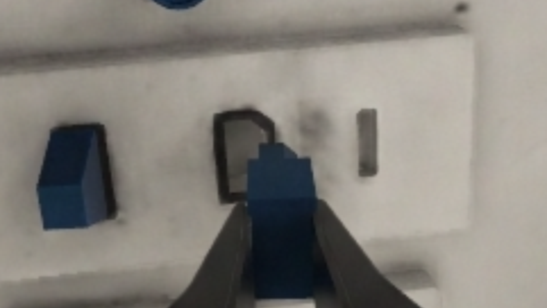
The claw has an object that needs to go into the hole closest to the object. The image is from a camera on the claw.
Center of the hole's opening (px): (247, 156)
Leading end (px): (278, 178)
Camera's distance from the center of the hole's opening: 16.1 cm
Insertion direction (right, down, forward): [-0.12, -0.30, 0.95]
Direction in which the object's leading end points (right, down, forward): [0.00, -0.37, 0.93]
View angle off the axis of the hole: 23 deg
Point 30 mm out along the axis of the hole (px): (263, 216)
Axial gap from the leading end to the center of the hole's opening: 14.3 mm
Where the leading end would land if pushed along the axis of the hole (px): (269, 152)
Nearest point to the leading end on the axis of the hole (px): (254, 182)
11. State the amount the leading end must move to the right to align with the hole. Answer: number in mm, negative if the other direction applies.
-5.2
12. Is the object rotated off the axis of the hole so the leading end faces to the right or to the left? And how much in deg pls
Right, 8 deg
